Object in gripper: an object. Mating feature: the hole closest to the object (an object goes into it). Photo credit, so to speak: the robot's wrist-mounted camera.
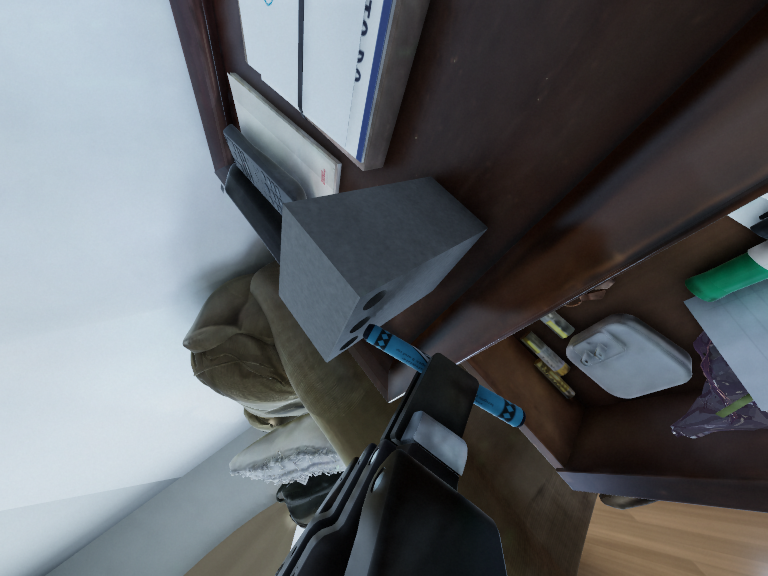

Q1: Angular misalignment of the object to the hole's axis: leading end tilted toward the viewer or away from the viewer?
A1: toward

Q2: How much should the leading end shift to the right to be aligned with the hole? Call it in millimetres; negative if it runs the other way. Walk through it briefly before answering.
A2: Leading end at [365, 329], hole at [360, 324]
Gap along the axis ≈ 2.5 mm
Pushed straight in, it lands at [361, 325]
Its miss has a component of 0.8 px to the right
Scale that way ≈ 2.29 px/mm
Offset = 0.8 / 2.29 = 0.3 mm
Answer: -0.3

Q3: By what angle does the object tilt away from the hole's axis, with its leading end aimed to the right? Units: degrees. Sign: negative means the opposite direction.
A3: -21
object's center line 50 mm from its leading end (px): [465, 387]
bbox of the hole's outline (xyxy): [349, 315, 370, 333]
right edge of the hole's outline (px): [370, 316]
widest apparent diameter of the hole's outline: 27 px
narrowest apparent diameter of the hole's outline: 6 px
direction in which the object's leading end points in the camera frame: [-0.87, -0.49, 0.06]
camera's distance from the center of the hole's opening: 10.9 cm
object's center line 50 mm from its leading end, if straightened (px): [443, 428]
